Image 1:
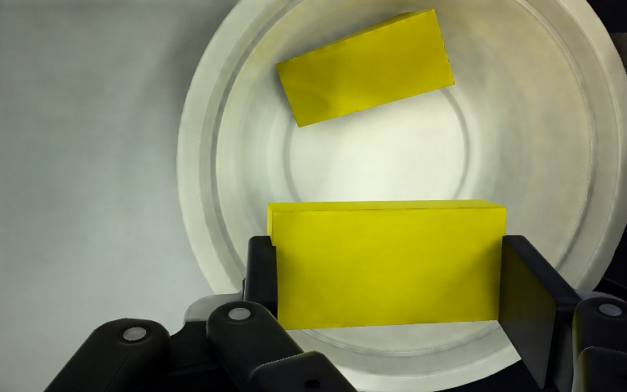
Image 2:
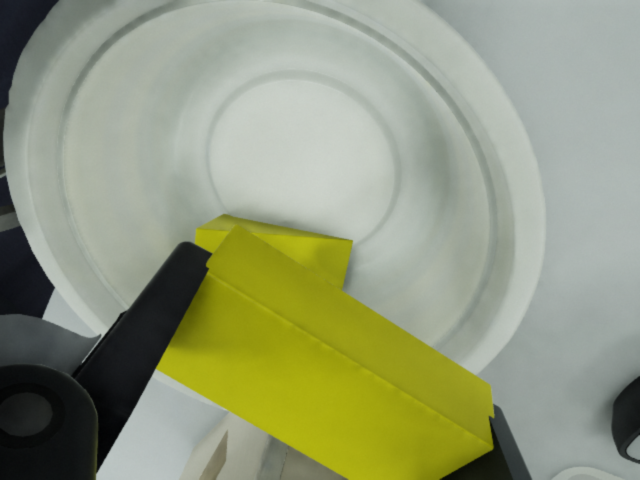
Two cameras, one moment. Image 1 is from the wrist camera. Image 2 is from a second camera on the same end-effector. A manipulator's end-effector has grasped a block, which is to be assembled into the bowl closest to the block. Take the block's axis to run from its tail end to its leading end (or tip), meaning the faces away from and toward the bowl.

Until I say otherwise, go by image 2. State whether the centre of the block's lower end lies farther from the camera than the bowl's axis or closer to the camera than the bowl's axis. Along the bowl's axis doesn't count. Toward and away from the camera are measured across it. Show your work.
Image 2: leading end at (329,347), bowl at (254,257)
Image 1: leading end at (376,254), bowl at (418,169)
Let g be the gap along the axis, d the offset away from image 2's camera, and s the offset to the right in image 2
s ≈ 25.1 mm
In image 2 it looks 8.9 mm out along the axis: 0.64 g + 0.76 d - 0.11 s = 8.9
In image 1 it looks -2.4 mm out along the axis: 0.31 g - 0.5 d - 0.81 s = -2.4
Solving: g = 35.0 mm, d = -14.1 mm
So: Closer
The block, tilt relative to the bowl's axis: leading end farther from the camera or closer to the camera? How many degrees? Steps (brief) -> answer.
Leading end at (329,347)
10 mm back along its center line: (318,385)
If it were straight, that would be at (319,385)
The difference has a component of 0.3 px farther from the camera
At about 3.46 px/mm, that's 0.3 / 3.46 = 0.1 mm
Its tail end leans asin(0.1 / 10) = 1° that way, so its leading end points closer to the camera
So: 1° closer
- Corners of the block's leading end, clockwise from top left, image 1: (267,202), (483,199), (478,303), (267,312)
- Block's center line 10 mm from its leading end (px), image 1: (386,263)
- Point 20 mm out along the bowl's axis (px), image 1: (438,176)
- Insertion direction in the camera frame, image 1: [-0.13, -0.15, 0.98]
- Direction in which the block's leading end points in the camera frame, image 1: [-0.15, -0.13, 0.98]
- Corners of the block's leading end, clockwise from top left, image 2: (236,222), (491,384), (401,444), (181,313)
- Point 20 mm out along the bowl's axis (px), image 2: (229,302)
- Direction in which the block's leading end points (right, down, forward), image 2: [0.22, -0.53, 0.82]
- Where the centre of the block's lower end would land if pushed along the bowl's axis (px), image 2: (352,253)
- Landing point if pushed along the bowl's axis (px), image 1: (352,229)
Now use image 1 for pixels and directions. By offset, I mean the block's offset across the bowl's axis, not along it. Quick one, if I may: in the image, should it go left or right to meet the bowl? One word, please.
right
